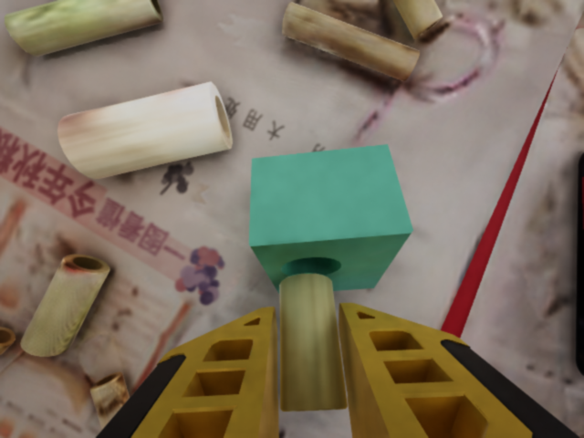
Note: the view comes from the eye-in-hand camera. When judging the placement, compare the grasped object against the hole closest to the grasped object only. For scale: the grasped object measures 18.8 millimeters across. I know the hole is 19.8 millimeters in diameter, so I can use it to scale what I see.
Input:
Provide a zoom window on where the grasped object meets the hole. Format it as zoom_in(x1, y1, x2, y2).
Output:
zoom_in(140, 178, 400, 438)
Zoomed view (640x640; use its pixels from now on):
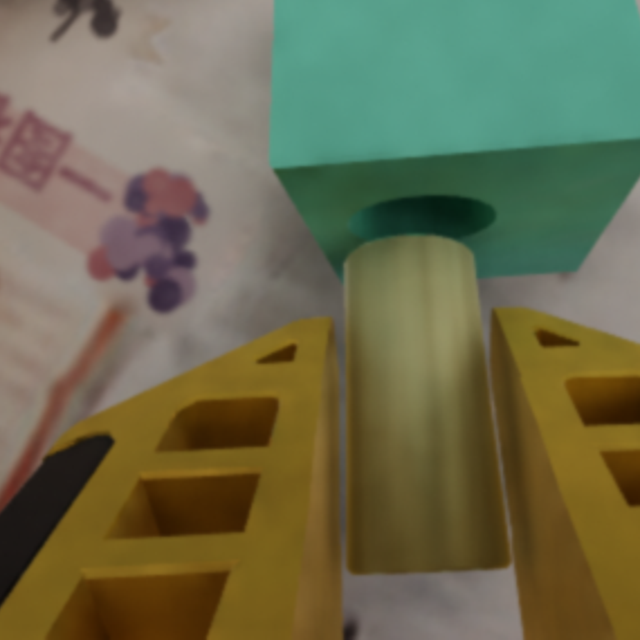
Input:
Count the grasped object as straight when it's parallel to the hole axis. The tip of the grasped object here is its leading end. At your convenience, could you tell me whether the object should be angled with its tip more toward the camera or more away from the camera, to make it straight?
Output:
Toward
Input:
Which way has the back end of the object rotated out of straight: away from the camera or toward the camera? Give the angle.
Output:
Toward the camera, 5.9°
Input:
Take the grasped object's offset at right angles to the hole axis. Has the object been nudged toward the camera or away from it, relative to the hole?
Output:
Away from it
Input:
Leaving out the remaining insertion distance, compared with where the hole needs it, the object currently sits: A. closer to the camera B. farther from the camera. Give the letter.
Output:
B
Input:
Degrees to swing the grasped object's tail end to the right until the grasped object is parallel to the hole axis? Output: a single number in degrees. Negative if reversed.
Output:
0.3
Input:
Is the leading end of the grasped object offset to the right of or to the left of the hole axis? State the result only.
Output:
Left
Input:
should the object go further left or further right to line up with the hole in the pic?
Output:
further right
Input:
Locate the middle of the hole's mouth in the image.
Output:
(421, 222)
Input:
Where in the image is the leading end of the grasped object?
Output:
(408, 258)
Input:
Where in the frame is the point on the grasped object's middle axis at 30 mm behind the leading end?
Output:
(424, 495)
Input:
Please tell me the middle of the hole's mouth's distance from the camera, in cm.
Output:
9.0 cm
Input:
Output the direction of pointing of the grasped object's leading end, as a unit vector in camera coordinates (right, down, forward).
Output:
[-0.03, -0.82, 0.57]
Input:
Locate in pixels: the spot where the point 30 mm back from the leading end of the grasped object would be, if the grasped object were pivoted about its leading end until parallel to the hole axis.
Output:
(426, 496)
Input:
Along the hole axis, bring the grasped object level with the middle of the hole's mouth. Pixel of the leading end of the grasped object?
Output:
(408, 246)
